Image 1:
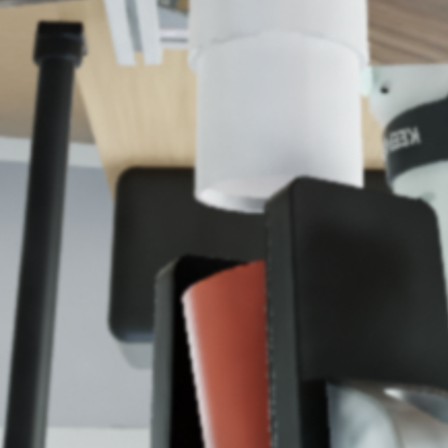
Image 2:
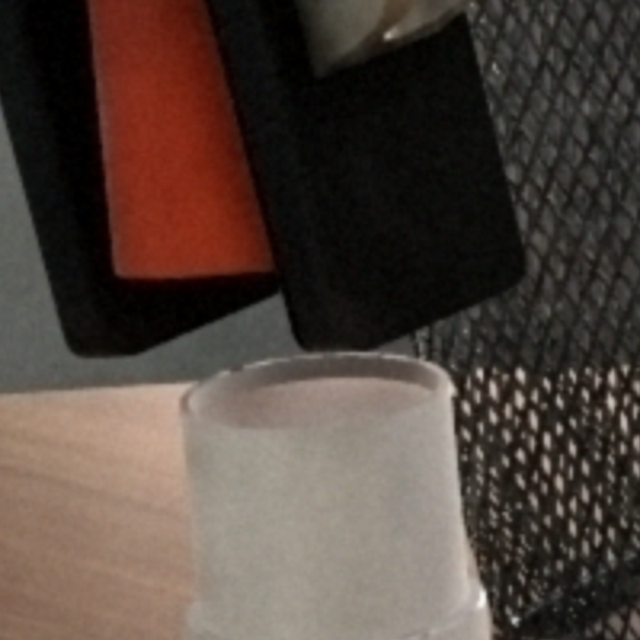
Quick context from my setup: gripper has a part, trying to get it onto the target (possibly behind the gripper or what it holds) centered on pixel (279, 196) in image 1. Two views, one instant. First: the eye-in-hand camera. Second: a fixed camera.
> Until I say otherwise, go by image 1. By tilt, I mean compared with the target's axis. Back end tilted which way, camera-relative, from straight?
Toward the camera.

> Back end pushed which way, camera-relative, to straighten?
Away from the camera.

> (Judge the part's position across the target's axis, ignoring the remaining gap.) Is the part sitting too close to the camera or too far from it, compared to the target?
Too close

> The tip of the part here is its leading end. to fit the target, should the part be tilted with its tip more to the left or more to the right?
right

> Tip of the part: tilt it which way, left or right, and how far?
10° to the right
